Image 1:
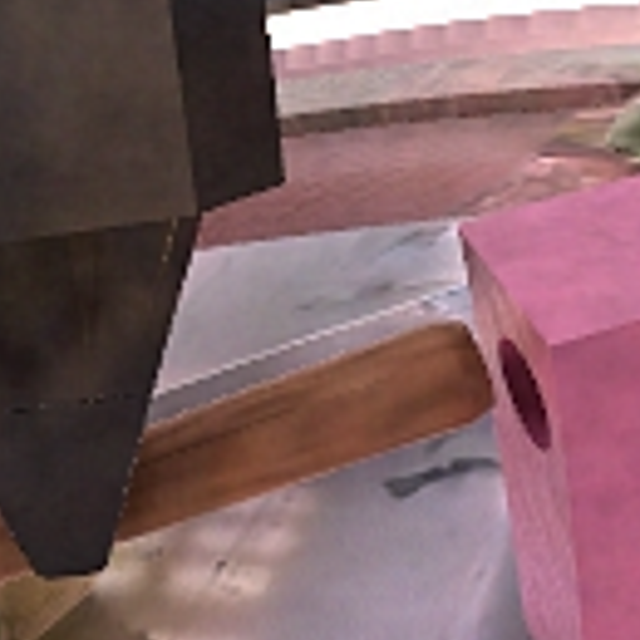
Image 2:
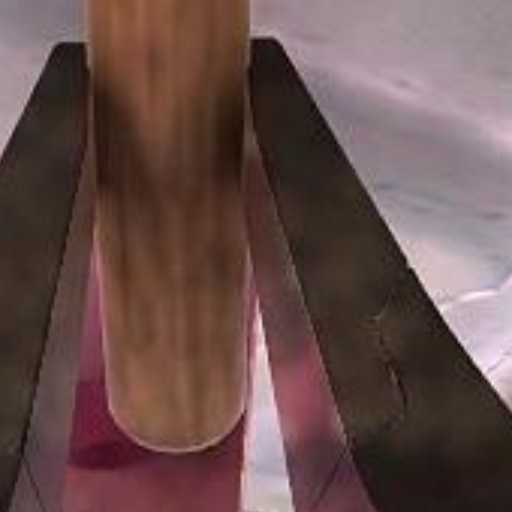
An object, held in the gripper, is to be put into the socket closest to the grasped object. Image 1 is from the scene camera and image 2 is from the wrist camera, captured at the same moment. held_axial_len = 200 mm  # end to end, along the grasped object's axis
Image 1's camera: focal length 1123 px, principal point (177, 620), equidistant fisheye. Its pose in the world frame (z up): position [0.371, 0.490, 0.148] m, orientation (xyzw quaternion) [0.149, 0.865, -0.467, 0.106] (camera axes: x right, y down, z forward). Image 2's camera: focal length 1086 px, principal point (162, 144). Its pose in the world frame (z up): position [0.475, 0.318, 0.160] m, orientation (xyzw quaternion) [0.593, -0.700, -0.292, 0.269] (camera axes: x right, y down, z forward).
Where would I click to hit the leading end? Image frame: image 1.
(483, 361)
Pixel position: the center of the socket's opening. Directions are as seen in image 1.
(523, 393)
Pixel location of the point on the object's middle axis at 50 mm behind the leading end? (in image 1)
(181, 468)
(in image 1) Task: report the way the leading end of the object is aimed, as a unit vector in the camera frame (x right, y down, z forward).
[0.93, -0.32, -0.18]
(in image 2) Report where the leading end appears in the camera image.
(177, 418)
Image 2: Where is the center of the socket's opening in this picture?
(104, 422)
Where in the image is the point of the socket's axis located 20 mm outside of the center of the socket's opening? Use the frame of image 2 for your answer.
(94, 355)
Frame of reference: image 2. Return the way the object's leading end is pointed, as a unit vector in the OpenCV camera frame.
[0.02, 0.72, 0.70]
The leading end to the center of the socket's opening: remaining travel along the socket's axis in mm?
2 mm
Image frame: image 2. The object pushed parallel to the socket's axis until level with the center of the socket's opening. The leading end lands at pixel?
(177, 426)
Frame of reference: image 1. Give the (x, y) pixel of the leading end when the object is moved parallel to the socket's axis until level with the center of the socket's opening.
(497, 356)
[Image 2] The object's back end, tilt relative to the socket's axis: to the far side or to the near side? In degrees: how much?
Far side, 3 degrees
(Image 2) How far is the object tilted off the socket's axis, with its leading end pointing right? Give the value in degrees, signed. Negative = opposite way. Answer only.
-1
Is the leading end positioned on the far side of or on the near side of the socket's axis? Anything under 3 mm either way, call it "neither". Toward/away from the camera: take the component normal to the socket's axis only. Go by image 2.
neither
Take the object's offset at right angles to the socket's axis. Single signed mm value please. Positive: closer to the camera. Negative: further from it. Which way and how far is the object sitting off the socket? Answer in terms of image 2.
2
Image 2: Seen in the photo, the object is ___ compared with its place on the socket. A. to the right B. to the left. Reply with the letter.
A
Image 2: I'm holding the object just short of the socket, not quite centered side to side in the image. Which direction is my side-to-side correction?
Leftward.
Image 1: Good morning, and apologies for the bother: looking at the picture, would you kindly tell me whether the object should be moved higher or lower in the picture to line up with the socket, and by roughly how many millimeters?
Lower, by 6 mm
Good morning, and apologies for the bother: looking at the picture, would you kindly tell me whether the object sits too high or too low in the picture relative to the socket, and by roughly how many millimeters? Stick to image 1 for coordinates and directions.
Too high, by 6 mm
